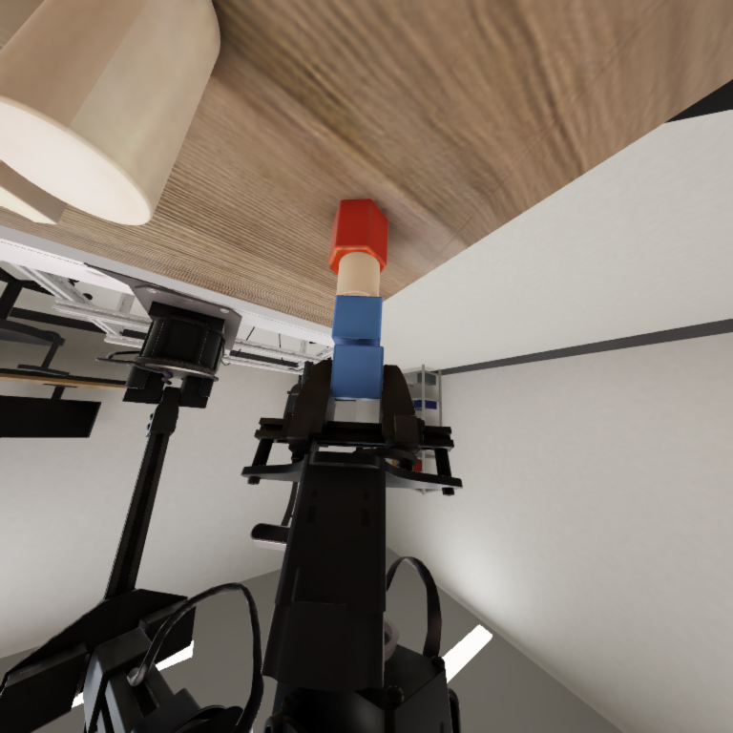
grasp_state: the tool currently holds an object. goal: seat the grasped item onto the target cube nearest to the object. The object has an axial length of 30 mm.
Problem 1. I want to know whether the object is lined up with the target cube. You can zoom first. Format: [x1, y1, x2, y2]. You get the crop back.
[300, 320, 400, 420]
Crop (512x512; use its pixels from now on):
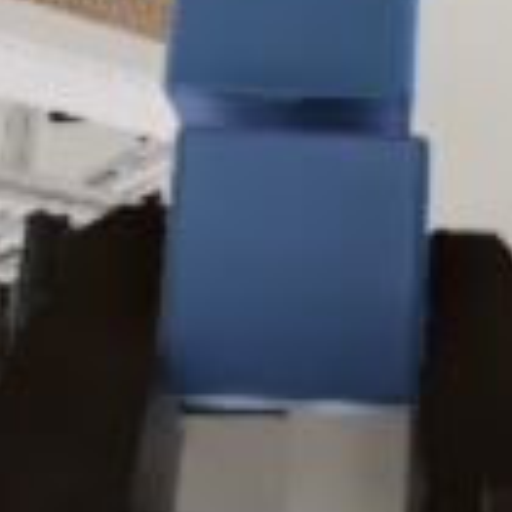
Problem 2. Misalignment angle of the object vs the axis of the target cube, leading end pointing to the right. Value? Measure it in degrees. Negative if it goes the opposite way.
-1
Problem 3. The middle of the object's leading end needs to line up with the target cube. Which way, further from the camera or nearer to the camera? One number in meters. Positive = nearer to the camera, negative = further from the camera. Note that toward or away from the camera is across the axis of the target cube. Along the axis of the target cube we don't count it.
-0.0024
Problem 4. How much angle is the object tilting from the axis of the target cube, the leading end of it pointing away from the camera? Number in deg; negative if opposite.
-2
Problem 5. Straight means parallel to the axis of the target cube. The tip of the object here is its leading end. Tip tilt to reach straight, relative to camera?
2° away from the camera.
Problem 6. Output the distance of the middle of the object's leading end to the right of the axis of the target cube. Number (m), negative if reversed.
0.0018
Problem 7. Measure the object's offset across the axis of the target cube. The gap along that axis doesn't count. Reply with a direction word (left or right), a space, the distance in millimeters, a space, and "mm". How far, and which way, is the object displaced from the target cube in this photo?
right 1.8 mm
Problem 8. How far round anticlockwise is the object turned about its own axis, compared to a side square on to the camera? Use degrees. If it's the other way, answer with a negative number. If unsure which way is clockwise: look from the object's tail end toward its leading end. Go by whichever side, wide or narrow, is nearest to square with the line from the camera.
2
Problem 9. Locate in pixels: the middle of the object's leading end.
(306, 162)
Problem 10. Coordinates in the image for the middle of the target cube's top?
(294, 135)
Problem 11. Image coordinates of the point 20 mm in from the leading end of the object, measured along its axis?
(297, 320)
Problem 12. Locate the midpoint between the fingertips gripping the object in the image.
(305, 259)
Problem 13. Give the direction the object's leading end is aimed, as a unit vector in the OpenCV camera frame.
[0.05, -0.98, 0.20]
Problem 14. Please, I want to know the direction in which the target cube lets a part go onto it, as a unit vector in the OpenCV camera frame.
[0.06, -0.97, 0.24]
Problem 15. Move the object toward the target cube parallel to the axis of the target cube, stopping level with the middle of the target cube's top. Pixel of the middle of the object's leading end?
(308, 130)
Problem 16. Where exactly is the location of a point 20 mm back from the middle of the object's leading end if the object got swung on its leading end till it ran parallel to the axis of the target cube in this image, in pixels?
(295, 319)
